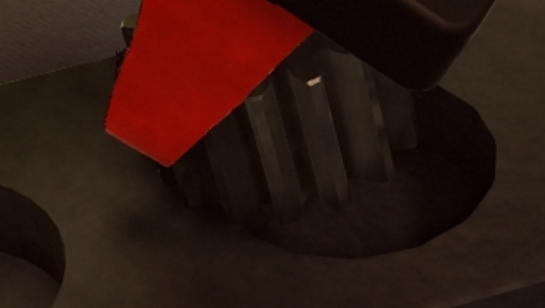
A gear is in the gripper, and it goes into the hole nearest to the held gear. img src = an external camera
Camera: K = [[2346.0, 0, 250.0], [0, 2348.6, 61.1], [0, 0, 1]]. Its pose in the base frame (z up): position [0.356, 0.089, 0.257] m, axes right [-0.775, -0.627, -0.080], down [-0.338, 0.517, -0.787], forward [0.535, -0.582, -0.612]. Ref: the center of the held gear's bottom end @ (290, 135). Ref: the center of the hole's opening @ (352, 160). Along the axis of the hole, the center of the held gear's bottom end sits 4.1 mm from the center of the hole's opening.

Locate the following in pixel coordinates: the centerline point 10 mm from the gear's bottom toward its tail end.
(277, 86)

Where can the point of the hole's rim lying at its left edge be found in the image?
(208, 171)

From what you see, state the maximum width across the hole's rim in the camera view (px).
287 px

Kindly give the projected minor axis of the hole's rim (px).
185 px

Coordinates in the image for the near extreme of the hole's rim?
(362, 258)

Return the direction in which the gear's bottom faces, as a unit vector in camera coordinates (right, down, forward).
[0.21, 0.77, 0.60]

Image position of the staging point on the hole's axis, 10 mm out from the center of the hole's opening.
(349, 110)

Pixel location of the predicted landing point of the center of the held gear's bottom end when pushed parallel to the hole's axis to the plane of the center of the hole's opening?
(291, 155)

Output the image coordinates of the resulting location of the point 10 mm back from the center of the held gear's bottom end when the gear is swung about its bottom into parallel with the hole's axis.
(285, 85)

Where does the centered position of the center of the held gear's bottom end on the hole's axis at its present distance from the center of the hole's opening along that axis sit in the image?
(351, 140)

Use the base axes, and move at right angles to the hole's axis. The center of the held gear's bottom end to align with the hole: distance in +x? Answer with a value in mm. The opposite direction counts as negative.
-8.7

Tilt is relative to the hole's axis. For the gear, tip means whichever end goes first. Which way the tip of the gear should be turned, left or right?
It should be turned to the left.

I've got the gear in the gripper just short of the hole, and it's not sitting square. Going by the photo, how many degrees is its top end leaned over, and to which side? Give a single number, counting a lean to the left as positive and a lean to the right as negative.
7°

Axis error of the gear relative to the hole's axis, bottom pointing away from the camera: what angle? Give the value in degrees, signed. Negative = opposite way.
0

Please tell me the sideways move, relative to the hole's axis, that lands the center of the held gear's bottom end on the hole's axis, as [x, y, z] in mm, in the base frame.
[-8.7, -4.3, 0.0]

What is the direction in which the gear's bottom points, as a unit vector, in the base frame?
[-0.10, -0.08, -0.99]

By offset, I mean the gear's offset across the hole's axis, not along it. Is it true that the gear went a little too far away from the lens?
Yes

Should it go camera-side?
Yes.

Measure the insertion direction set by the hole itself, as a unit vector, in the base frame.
[0.00, 0.00, -1.00]
